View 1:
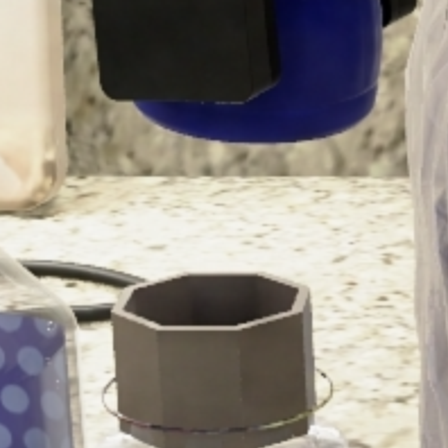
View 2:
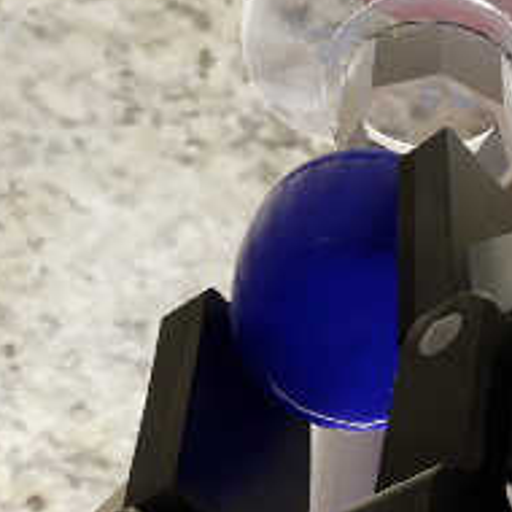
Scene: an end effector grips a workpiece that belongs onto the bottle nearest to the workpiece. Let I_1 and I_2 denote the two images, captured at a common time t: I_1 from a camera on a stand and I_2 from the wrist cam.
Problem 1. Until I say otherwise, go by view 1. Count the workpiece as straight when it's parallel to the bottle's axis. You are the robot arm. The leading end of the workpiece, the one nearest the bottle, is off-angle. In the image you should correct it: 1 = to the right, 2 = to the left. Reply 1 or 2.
1

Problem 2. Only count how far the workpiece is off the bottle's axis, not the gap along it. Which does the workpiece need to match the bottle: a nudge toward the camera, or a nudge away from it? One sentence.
It needs a nudge toward the camera.

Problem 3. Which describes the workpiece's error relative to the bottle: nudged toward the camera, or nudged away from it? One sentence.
It's nudged away from the camera.

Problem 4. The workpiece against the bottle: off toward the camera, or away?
away

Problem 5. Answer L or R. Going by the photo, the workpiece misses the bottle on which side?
R

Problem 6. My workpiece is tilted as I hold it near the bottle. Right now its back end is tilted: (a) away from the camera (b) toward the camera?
b

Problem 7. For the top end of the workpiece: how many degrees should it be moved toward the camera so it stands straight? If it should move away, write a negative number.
-5°

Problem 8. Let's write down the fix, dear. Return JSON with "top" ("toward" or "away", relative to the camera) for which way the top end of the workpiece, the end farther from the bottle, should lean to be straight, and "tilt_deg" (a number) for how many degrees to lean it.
{"top": "away", "tilt_deg": 5}
